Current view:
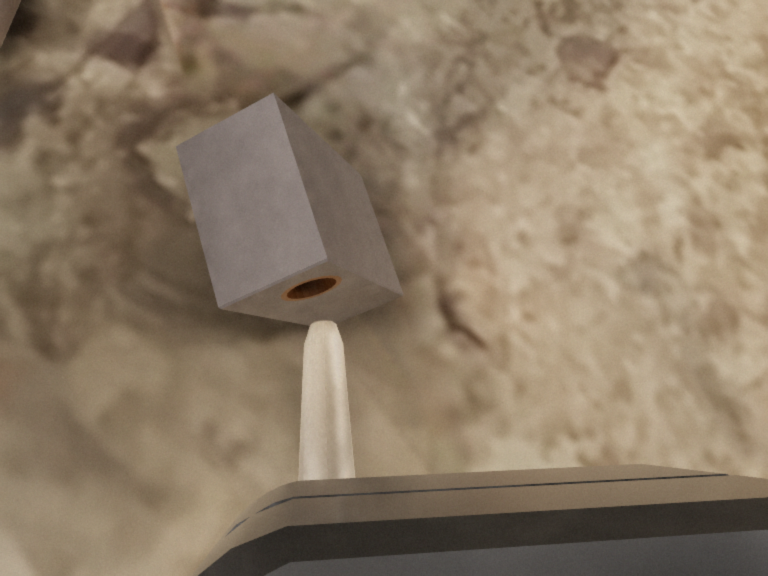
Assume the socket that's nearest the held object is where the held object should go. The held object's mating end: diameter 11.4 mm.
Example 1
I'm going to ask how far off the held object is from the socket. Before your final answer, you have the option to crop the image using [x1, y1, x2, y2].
[160, 240, 450, 530]
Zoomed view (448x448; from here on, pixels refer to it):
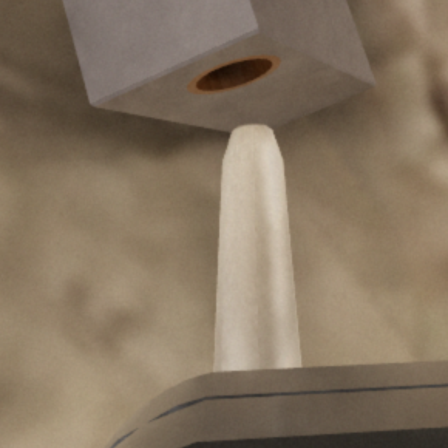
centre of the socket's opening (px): (234, 75)
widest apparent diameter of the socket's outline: 79 px
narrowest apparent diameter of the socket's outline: 23 px
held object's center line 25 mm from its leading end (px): (255, 292)
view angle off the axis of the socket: 73 deg
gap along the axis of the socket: 0.0079 m
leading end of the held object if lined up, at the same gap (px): (249, 122)
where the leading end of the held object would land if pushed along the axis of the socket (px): (237, 81)
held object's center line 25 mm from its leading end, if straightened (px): (301, 283)
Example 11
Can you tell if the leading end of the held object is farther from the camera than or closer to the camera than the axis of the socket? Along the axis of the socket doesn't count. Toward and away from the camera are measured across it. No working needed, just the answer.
farther
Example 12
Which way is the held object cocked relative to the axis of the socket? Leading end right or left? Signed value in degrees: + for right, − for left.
16
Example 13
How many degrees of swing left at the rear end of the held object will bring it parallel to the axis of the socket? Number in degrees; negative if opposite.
-16
